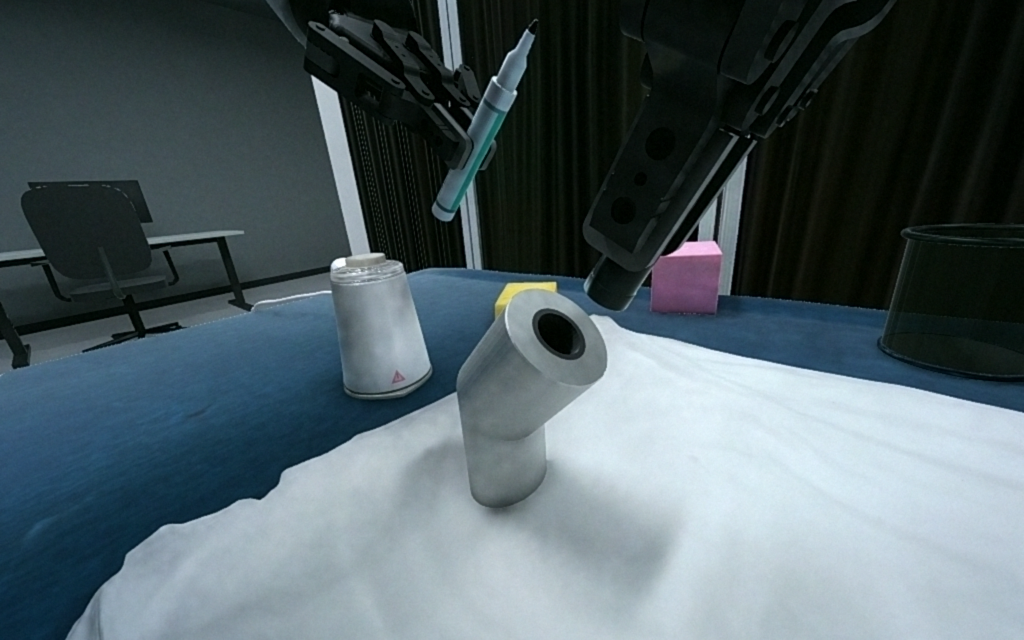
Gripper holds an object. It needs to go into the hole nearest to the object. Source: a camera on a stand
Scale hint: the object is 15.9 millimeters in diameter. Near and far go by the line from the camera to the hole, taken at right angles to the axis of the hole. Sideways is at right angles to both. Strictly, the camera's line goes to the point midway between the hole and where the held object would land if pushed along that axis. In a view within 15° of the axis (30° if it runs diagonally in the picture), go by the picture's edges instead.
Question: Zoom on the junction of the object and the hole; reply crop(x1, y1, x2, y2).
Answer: crop(520, 250, 680, 410)
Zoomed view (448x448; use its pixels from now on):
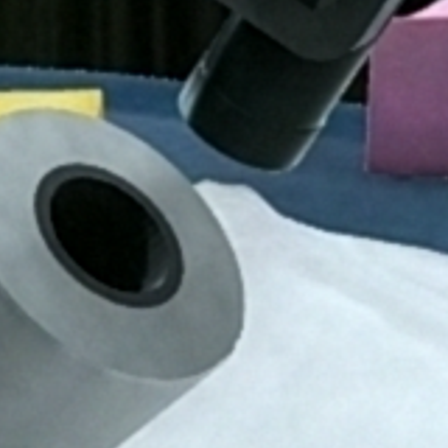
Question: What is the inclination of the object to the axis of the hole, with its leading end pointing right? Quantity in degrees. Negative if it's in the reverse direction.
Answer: 11
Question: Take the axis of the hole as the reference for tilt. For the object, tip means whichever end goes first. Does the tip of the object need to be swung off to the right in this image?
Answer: No.
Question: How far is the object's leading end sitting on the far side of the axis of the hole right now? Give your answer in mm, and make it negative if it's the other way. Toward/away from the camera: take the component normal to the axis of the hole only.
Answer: -0.5
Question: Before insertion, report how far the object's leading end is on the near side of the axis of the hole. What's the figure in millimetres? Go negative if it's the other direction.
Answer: 0.5
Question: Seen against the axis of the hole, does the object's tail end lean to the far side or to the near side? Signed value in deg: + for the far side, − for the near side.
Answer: 3
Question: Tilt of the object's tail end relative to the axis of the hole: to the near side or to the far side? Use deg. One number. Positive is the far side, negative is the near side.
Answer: 3
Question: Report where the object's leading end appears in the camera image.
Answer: x=238, y=128
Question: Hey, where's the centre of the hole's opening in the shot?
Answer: x=110, y=232
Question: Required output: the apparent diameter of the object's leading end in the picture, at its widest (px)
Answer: 135
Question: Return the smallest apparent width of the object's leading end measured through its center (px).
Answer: 61
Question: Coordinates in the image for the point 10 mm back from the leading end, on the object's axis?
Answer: x=280, y=60
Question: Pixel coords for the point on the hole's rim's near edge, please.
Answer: x=78, y=265
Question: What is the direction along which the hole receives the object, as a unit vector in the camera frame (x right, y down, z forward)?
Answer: [-0.45, 0.59, 0.67]
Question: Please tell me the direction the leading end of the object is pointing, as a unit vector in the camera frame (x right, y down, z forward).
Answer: [-0.33, 0.73, 0.60]
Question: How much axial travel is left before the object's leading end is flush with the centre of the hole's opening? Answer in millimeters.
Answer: 25.5 mm
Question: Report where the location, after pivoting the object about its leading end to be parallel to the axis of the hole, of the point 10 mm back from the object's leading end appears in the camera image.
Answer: x=293, y=71
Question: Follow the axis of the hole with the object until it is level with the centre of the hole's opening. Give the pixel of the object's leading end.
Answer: x=121, y=246
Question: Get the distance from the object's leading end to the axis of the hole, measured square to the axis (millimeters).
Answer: 2.5
